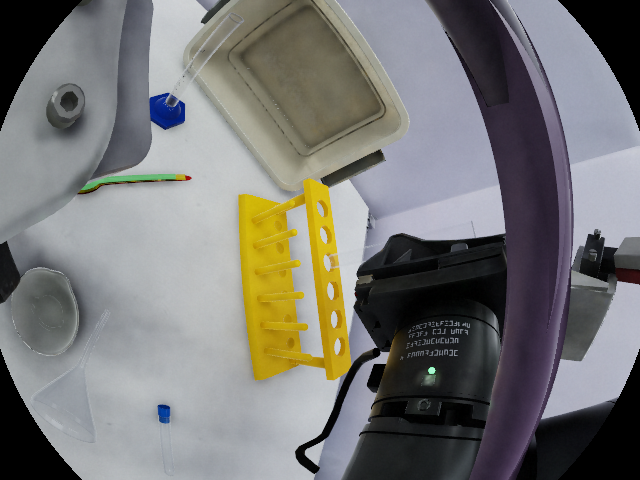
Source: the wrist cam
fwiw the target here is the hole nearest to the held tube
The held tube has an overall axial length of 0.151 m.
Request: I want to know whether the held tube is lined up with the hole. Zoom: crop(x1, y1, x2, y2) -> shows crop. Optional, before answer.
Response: crop(280, 220, 380, 320)
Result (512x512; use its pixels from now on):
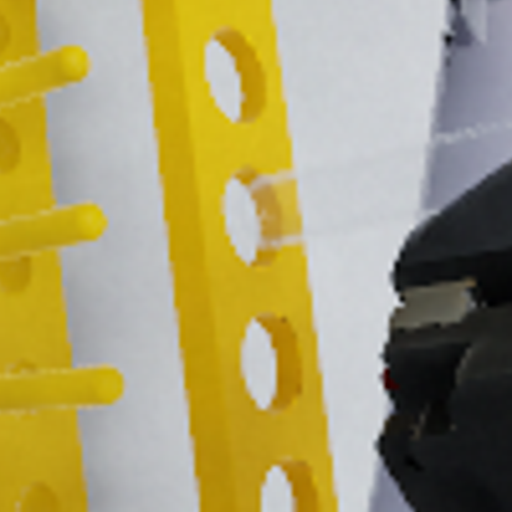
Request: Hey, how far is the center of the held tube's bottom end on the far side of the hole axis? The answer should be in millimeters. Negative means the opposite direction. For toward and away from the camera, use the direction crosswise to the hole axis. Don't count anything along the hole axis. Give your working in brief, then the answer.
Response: Leading end at (243, 217), hole at (255, 217)
Gap along the axis ≈ 2.9 mm
Pushed straight in, it lands at (232, 219)
Its miss has a component of 23.7 px closer to the camera
Scale that way ≈ 2.66 px/mm
Offset = 23.7 / 2.66 = 8.9 mm
=> -8.9
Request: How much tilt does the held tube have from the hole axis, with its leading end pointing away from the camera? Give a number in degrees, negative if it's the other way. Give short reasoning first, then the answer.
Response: If it were straight, the held tube would be seen about 55° from end-on
It's seen about 55° from end-on
Its back end leans 55 - 55 = 0°
=> 0
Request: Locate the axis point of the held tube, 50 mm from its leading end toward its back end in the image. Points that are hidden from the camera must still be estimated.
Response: (455, 173)
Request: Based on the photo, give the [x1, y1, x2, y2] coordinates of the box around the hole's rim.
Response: [225, 167, 284, 267]
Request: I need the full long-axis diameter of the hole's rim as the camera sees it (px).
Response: 102 px
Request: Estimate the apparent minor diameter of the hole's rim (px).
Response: 57 px
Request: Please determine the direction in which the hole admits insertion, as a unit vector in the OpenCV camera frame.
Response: [-0.79, 0.22, 0.58]
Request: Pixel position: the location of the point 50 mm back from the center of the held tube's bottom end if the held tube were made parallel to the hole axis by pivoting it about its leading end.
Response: (456, 172)
